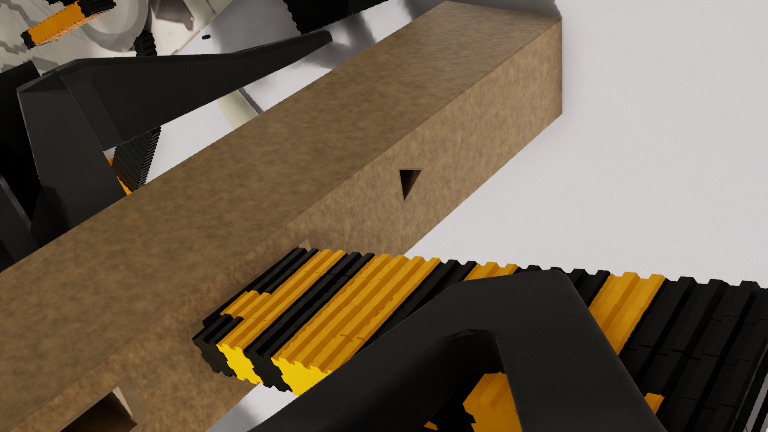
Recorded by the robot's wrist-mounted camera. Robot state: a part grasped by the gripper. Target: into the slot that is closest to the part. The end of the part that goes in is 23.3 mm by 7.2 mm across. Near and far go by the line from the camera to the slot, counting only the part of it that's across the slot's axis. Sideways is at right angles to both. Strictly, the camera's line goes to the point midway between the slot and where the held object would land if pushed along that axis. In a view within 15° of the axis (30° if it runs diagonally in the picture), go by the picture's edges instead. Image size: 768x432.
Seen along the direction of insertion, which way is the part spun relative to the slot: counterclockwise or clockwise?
It's spun counterclockwise.
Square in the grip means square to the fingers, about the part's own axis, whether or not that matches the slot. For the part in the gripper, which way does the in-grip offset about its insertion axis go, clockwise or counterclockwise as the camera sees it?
counterclockwise
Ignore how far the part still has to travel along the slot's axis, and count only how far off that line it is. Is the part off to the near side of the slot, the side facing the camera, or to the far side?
near
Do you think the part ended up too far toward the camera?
Yes
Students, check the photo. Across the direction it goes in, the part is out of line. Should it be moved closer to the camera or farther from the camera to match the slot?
Farther
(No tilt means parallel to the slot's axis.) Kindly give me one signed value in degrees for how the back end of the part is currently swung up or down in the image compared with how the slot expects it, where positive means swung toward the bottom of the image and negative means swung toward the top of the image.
-11°
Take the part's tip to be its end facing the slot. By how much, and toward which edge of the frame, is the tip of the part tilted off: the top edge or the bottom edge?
11° toward the bottom edge
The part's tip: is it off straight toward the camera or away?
Away, by 12°.
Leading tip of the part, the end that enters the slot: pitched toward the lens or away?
Away
